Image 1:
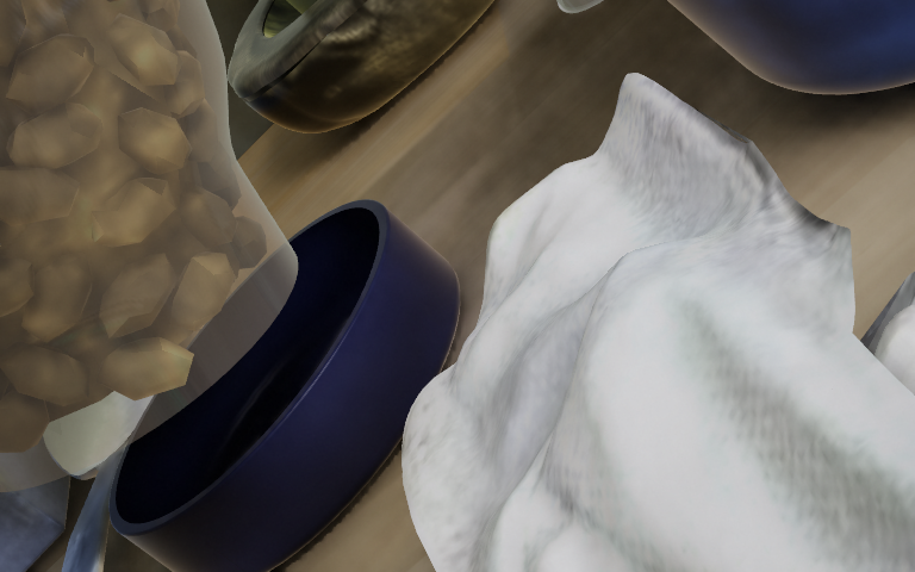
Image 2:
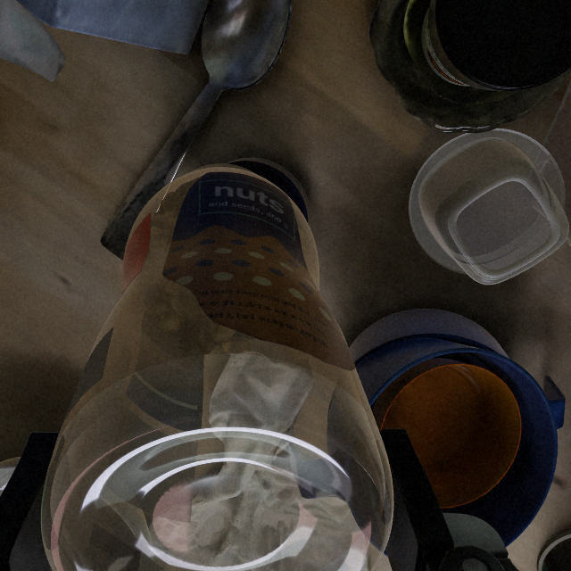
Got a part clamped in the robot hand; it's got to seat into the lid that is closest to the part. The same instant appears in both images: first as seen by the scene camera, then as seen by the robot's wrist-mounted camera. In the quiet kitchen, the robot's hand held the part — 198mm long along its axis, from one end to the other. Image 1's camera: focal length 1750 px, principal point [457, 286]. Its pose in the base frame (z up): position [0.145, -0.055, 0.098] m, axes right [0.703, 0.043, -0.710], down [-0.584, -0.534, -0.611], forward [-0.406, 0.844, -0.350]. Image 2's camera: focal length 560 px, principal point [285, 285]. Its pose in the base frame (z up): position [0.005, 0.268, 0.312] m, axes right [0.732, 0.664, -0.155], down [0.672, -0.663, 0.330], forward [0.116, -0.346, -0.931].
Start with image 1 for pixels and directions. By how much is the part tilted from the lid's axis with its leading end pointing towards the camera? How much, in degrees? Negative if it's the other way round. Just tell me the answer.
-5

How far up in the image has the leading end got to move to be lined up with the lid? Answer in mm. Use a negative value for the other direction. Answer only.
11.0

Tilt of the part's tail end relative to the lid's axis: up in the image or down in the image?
Up
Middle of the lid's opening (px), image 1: [244, 359]
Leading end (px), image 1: [131, 360]
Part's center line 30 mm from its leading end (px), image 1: [19, 206]
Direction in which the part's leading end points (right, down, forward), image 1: [0.49, 0.78, 0.38]
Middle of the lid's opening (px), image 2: [248, 221]
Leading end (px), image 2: [222, 220]
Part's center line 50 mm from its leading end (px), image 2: [222, 258]
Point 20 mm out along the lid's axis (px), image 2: [239, 230]
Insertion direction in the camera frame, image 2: [0.15, -0.33, 0.93]
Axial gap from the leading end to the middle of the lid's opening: 13.7 mm
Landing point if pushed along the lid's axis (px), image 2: [229, 214]
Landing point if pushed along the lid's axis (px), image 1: [198, 412]

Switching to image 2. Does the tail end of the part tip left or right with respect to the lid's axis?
Right

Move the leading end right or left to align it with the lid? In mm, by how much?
Right, 10.6 mm

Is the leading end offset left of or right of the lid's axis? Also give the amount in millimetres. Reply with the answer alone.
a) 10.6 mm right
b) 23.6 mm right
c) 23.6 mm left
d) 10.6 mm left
d
